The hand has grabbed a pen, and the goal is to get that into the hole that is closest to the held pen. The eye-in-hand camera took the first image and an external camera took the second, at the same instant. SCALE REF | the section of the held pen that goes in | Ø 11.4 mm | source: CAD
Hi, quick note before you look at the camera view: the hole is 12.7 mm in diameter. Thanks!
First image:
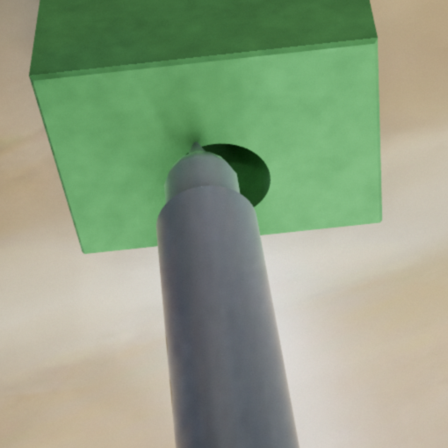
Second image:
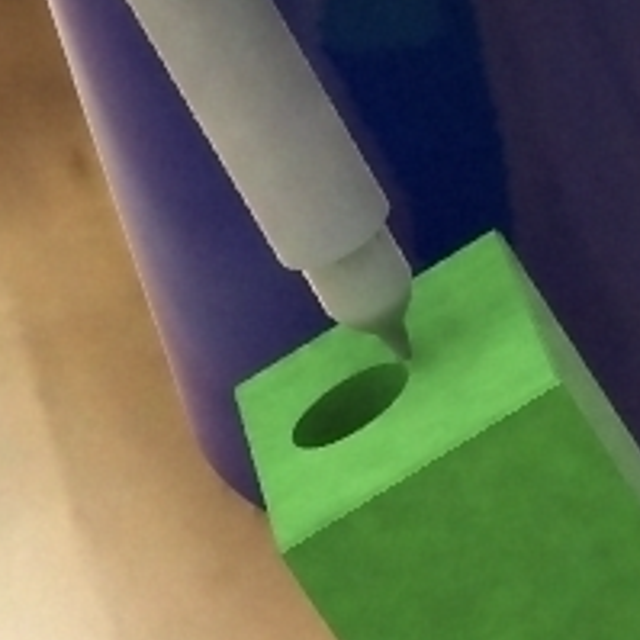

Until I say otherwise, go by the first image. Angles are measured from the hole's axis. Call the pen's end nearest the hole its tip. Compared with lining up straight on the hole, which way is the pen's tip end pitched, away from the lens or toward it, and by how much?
Away from the lens, 4°
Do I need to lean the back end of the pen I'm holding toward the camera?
No.
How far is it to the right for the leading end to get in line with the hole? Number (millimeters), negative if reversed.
2.9
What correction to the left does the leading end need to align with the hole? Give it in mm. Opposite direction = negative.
-2.9
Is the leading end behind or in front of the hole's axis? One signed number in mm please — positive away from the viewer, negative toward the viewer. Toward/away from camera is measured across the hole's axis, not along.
-6.5
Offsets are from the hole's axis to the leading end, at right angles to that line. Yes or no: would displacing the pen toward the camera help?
No
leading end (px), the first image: (195, 144)
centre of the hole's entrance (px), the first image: (220, 181)
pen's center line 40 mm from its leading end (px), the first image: (230, 394)
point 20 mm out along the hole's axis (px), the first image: (225, 300)
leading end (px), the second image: (408, 357)
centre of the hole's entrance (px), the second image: (350, 405)
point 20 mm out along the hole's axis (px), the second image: (238, 236)
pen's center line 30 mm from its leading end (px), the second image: (261, 102)
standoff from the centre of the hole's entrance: 0.2 mm
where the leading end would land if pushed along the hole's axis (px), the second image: (408, 359)
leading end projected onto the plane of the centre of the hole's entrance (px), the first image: (195, 143)
